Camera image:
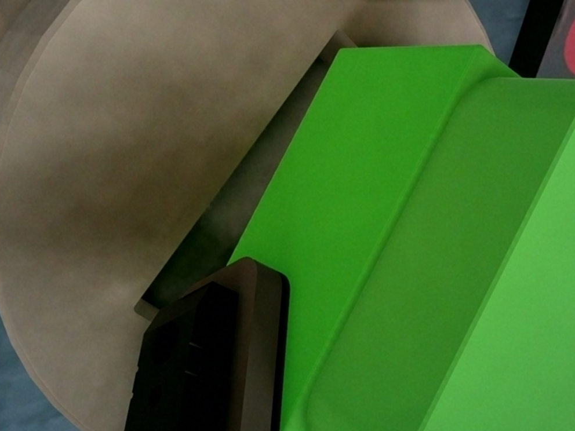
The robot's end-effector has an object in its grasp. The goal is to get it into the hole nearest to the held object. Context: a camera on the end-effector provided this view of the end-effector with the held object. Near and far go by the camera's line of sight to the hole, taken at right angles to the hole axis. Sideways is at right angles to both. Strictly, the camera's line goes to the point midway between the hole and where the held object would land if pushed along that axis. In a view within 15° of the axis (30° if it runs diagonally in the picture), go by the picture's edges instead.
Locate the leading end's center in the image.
(321, 231)

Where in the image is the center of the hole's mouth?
(299, 216)

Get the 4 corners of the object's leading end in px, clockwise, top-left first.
(339, 44), (444, 127), (305, 400), (179, 351)

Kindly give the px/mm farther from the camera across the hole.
4.1

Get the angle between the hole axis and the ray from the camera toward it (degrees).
33.5 degrees

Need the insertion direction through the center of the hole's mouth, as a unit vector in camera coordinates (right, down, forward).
[-0.47, -0.26, 0.85]

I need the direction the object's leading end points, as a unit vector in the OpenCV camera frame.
[-0.49, -0.20, 0.85]

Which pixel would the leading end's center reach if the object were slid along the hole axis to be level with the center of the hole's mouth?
(300, 220)

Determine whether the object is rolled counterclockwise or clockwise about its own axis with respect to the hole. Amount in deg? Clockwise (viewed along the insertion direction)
Counterclockwise, 8.0 degrees

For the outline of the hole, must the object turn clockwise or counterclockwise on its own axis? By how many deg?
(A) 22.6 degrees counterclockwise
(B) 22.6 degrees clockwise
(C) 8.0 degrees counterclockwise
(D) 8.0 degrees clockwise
D

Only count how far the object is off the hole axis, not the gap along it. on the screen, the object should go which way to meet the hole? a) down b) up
b

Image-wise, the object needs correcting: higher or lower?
Higher

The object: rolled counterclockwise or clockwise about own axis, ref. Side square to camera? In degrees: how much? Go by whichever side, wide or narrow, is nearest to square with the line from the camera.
Clockwise, 6.8 degrees
